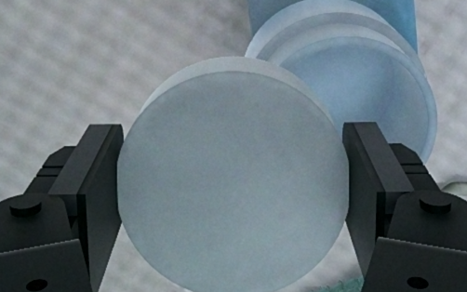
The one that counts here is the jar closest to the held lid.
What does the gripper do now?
Swing the held lid's back end 4° farther from the camera, pivoting on its leading end. Shift the held lid 28.2 mm right. Then guide it straight on.

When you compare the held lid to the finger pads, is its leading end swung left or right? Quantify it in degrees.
1° right
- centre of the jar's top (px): (346, 126)
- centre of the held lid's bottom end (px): (234, 159)
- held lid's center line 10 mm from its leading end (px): (233, 174)
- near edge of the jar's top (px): (327, 38)
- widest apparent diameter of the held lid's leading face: 211 px
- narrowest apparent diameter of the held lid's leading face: 203 px
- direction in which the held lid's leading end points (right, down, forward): [0.02, -0.11, 0.99]
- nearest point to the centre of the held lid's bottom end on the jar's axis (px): (350, 134)
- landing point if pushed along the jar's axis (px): (234, 150)
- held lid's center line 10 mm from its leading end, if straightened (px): (234, 177)
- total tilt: 4°
